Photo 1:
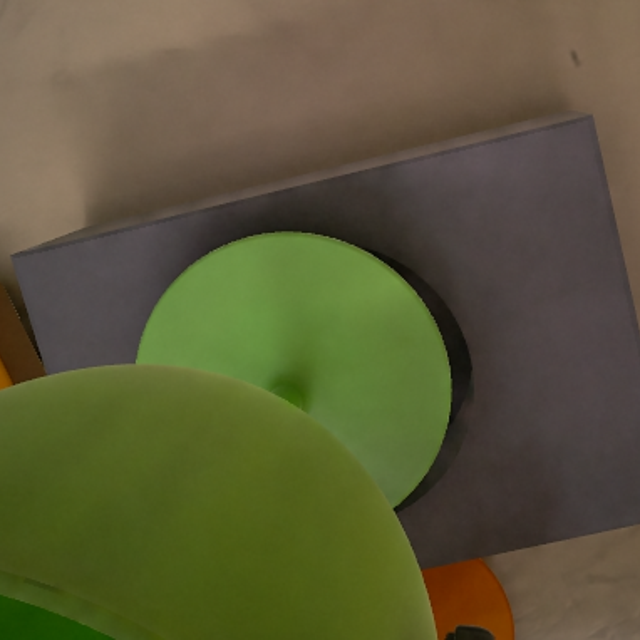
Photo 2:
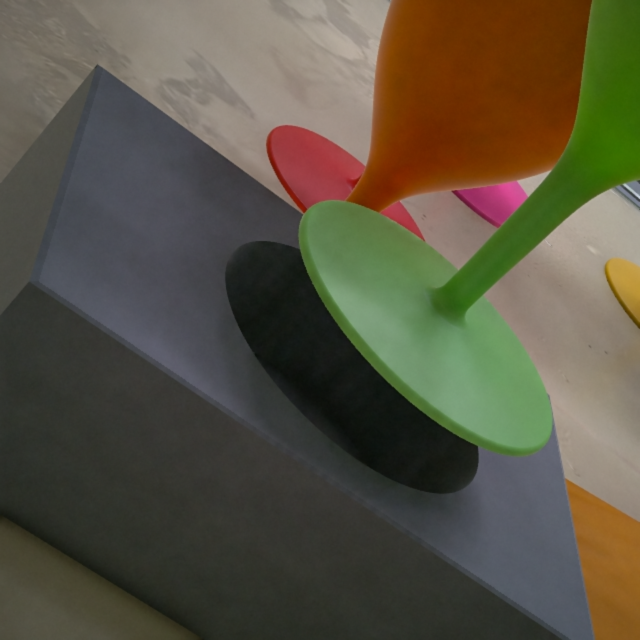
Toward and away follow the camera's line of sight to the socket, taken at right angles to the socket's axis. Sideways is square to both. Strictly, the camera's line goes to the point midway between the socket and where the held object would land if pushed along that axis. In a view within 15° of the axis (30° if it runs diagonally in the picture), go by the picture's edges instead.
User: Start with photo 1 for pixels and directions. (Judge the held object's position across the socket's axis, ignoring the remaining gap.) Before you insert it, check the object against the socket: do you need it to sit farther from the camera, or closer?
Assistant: Farther
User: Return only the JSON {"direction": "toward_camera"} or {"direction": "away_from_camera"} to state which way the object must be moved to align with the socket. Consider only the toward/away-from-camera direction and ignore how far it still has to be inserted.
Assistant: {"direction": "away_from_camera"}
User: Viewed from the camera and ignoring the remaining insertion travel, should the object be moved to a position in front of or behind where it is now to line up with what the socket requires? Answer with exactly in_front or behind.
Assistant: behind
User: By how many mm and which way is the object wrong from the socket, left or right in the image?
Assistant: 7.1 mm left
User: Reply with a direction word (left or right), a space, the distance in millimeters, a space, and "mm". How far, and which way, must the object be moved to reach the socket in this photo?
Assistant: right 7.1 mm
